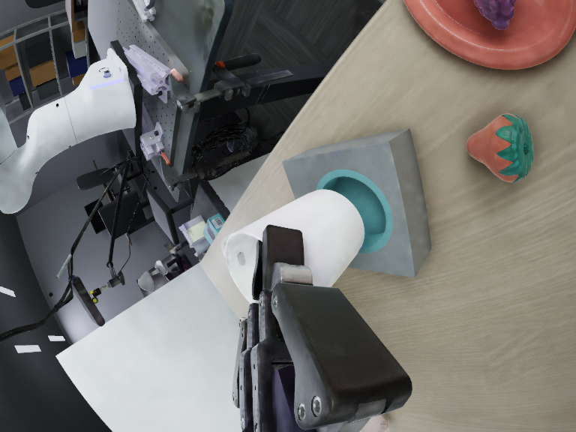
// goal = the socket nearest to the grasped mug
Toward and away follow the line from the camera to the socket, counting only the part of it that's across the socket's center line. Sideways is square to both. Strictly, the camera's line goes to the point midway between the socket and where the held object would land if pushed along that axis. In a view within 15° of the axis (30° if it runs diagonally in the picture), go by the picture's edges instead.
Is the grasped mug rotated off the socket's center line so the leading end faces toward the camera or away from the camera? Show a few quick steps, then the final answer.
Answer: Leading end at (330, 225)
30 mm back along its center line: (310, 242)
If it were straight, that would be at (308, 243)
The difference has a component of 2.0 px toward the camera
At about 0.76 px/mm, that's 2.0 / 0.76 = 2.6 mm
Its tail end leans asin(2.6 / 30) = 5° that way, so its leading end points away from the camera
Answer: Away
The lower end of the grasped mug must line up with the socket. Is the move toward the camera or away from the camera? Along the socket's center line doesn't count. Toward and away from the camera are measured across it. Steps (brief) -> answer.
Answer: Leading end at (330, 225), socket at (350, 214)
Gap along the axis ≈ 19.0 mm
Pushed straight in, it lands at (343, 215)
Its miss has a component of 6.5 px away from the camera
Scale that way ≈ 0.81 px/mm
Offset = 6.5 / 0.81 = 8.0 mm
Answer: Toward
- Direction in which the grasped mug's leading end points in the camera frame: [0.63, -0.43, 0.65]
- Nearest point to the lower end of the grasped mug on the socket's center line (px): (338, 224)
